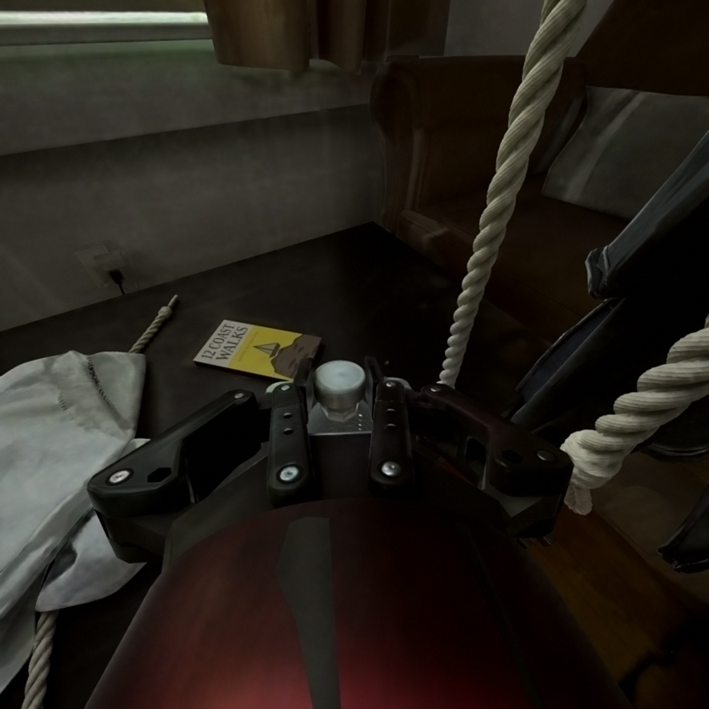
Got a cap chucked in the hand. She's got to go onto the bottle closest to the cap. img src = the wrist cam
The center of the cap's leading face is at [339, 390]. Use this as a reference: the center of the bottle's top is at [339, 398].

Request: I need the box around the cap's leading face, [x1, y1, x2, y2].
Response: [313, 374, 365, 409]

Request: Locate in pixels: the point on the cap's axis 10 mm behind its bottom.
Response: [339, 377]

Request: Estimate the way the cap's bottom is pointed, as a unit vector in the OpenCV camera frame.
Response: [0.01, 0.83, 0.56]

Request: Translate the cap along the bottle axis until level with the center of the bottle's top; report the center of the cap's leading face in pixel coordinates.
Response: [340, 402]

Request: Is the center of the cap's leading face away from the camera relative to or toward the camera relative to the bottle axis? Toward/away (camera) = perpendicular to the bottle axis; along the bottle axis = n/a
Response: toward

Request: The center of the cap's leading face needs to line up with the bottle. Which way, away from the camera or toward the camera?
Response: away

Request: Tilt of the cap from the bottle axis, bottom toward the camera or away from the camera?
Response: toward

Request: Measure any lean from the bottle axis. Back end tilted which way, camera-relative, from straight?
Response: Away from the camera.

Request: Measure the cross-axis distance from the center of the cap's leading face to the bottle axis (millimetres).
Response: 3.2 mm
